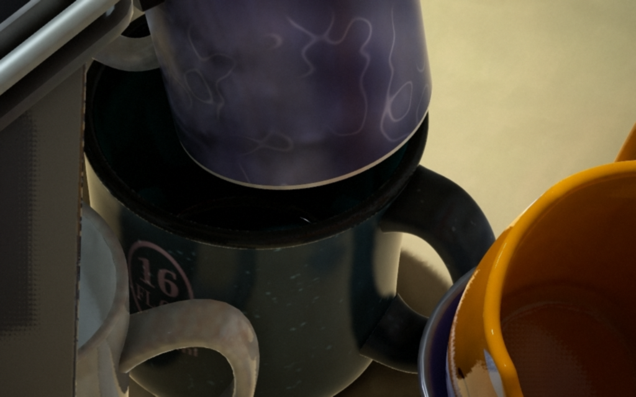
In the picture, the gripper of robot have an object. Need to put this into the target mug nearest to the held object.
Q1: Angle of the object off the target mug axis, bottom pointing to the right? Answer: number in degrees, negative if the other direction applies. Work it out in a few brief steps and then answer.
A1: Bottom at (303, 102)
30 mm back along its center line: (286, 21)
If it were straight, that would be at (307, 28)
The difference has a component of 21.5 px to the left
At about 3.58 px/mm, that's 21.5 / 3.58 = 6.0 mm
Its top leans asin(6.0 / 30) = 12° that way, so its bottom points to the right
So: 12

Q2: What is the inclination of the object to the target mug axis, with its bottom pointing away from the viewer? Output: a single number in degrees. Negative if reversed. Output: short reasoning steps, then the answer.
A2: Bottom at (303, 102)
30 mm back along its center line: (286, 21)
If it were straight, that would be at (307, 28)
The difference has a component of 7.9 px away from the viewer
At about 2.51 px/mm, that's 7.9 / 2.51 = 3.1 mm
Its top leans asin(3.1 / 30) = 6° that way, so its bottom points toward the viewer
So: -6

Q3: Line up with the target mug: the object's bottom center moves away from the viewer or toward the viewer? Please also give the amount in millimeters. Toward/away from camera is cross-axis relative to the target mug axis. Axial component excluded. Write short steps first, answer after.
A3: Bottom at (303, 102), target mug at (255, 108)
Gap along the axis ≈ 10.2 mm
Pushed straight in, it lands at (301, 127)
Its miss has a component of 16.5 px toward the viewer
Scale that way ≈ 2.49 px/mm
Offset = 16.5 / 2.49 = 6.6 mm
So: 6.6 mm away
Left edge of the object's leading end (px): (175, 116)
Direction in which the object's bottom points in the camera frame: [0.15, 0.73, 0.66]
